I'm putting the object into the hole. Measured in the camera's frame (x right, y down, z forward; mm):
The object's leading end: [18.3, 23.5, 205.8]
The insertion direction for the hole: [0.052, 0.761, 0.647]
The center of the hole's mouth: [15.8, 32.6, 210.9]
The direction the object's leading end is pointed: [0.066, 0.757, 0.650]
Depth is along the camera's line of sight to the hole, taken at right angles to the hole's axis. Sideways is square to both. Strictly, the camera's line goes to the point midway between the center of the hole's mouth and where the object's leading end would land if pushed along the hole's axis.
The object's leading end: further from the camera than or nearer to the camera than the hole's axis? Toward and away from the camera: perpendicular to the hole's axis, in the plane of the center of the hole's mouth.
Further

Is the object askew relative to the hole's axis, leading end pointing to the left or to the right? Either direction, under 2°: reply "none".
none

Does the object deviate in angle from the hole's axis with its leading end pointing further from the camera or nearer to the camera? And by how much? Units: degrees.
Further, 0.3°
